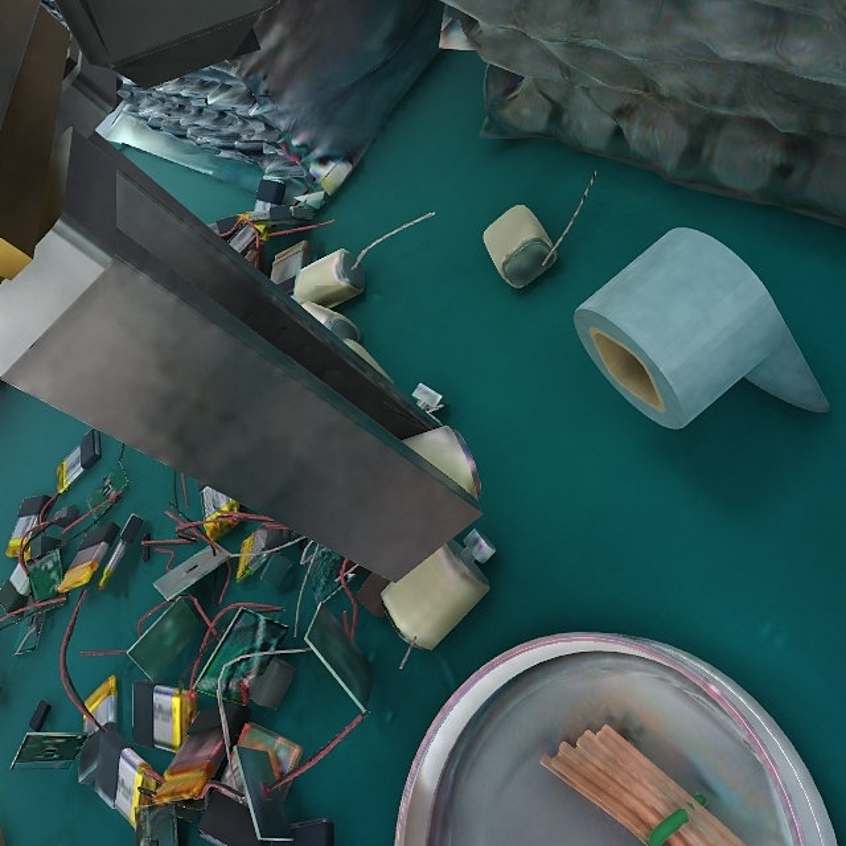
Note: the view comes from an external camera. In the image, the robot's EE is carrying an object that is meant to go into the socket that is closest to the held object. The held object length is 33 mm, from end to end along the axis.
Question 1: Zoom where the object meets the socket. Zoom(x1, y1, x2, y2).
zoom(380, 220, 710, 550)
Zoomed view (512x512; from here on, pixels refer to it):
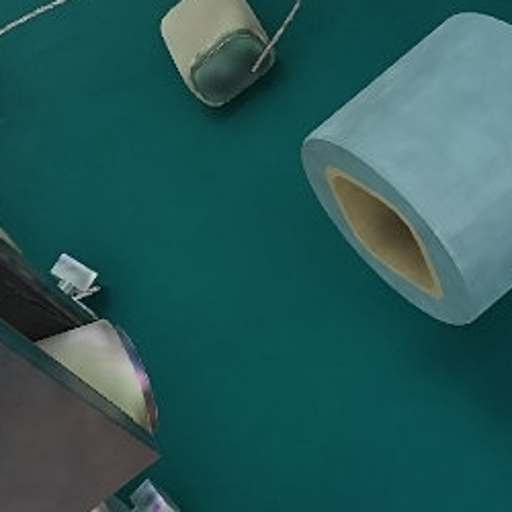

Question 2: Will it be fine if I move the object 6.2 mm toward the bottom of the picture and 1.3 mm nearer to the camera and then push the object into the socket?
Not yet. Tilt the object's tail end 20° toward the bottom of the picture and 4° further from the camera, pivoting on its leading end. Then make that move, and push it straight in.
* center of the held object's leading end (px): (140, 377)
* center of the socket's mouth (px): (383, 232)
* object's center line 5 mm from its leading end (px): (105, 390)
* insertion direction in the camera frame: [0.77, -0.64, 0.06]
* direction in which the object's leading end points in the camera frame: [0.94, -0.34, 0.09]
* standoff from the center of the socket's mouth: 37.3 mm
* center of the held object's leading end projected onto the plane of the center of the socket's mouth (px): (350, 200)
